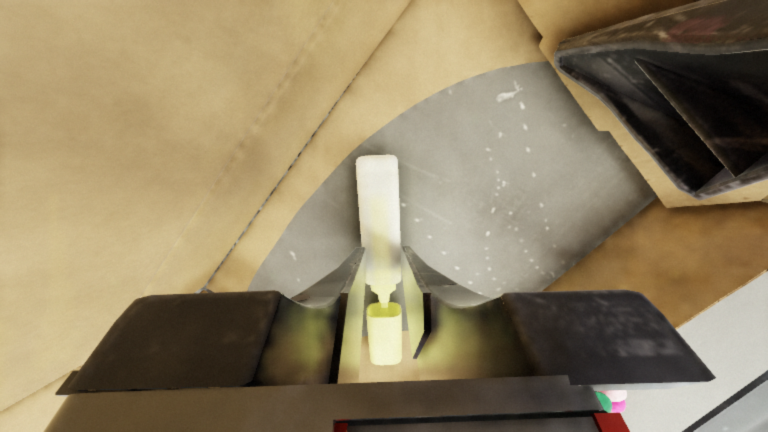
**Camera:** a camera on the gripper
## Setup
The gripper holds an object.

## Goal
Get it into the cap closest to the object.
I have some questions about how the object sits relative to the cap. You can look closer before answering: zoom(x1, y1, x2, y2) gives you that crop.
zoom(330, 240, 430, 340)
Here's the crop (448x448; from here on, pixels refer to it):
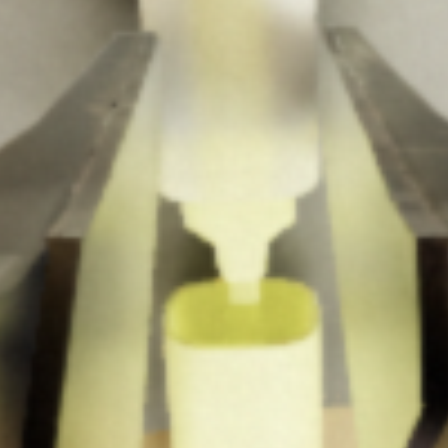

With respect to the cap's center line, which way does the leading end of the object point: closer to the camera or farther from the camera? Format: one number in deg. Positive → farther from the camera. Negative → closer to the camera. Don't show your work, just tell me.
2

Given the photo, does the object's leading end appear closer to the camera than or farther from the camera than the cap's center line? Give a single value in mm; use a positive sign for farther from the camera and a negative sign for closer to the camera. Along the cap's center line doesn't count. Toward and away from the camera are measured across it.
0.1

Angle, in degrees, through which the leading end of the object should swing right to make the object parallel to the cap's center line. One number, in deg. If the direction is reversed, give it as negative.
0

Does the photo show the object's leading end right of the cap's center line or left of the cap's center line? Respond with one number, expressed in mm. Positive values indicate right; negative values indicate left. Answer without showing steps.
0.5
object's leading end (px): [244, 300]
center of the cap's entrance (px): [241, 312]
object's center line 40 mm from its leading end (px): [231, 65]
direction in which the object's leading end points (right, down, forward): [0.04, 0.94, 0.33]
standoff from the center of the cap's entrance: 2.0 mm
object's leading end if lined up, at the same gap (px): [240, 301]
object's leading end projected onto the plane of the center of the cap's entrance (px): [244, 311]
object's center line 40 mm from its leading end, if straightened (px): [233, 61]
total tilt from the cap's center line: 2 deg
